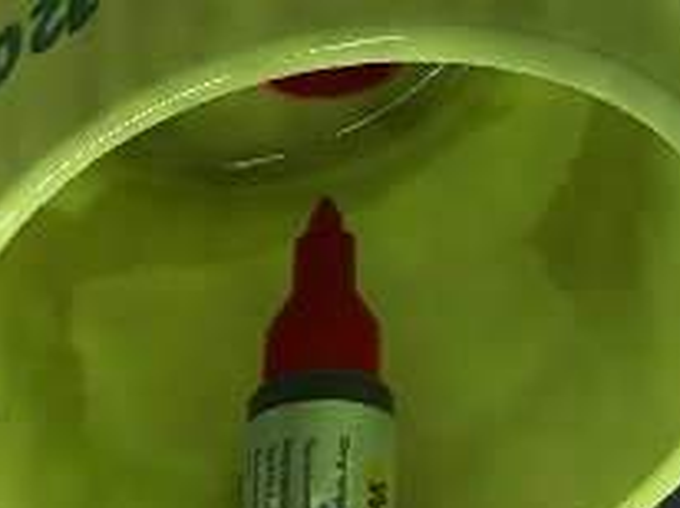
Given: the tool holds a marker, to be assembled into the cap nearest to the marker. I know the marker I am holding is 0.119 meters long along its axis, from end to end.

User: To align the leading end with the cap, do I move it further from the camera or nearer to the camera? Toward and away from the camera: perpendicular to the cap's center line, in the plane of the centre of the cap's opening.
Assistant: nearer
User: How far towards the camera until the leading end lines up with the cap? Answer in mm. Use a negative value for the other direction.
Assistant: 5
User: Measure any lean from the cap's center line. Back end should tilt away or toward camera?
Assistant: away
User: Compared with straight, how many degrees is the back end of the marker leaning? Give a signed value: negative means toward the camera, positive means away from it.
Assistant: -11°
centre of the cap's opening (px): [328, 68]
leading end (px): [325, 197]
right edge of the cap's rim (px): [393, 62]
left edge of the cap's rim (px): [264, 74]
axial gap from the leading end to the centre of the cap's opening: 14 mm
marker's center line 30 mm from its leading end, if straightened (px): [320, 439]
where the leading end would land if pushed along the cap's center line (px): [328, 86]
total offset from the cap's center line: 5 mm
